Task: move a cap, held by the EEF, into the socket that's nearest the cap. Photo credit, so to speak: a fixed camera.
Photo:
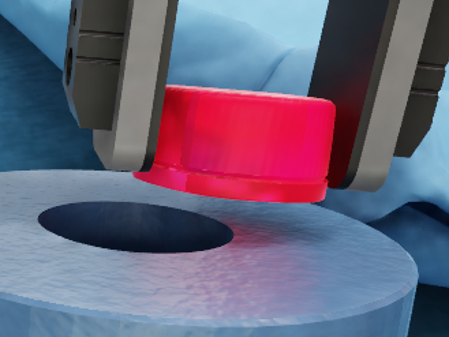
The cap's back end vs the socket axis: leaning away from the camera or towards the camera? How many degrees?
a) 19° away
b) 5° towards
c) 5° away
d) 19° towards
c
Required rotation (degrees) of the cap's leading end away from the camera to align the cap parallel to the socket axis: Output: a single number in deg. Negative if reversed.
5
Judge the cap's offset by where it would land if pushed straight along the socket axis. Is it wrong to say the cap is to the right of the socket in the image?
No
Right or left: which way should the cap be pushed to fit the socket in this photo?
It should be pushed to the left.
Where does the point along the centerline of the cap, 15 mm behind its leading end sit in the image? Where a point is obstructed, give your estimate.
[239, 98]
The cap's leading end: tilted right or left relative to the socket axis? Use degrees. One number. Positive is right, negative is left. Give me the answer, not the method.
-2
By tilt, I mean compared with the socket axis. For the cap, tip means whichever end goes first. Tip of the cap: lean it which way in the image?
Right
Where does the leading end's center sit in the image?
[226, 187]
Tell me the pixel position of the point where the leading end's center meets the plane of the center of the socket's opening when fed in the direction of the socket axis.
[221, 226]
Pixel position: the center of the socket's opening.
[134, 224]
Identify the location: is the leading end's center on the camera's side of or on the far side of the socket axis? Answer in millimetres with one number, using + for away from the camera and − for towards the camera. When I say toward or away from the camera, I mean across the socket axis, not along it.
4.9
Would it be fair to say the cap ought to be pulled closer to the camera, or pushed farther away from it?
pulled
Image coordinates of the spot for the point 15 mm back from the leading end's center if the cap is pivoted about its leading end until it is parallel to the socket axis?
[236, 99]
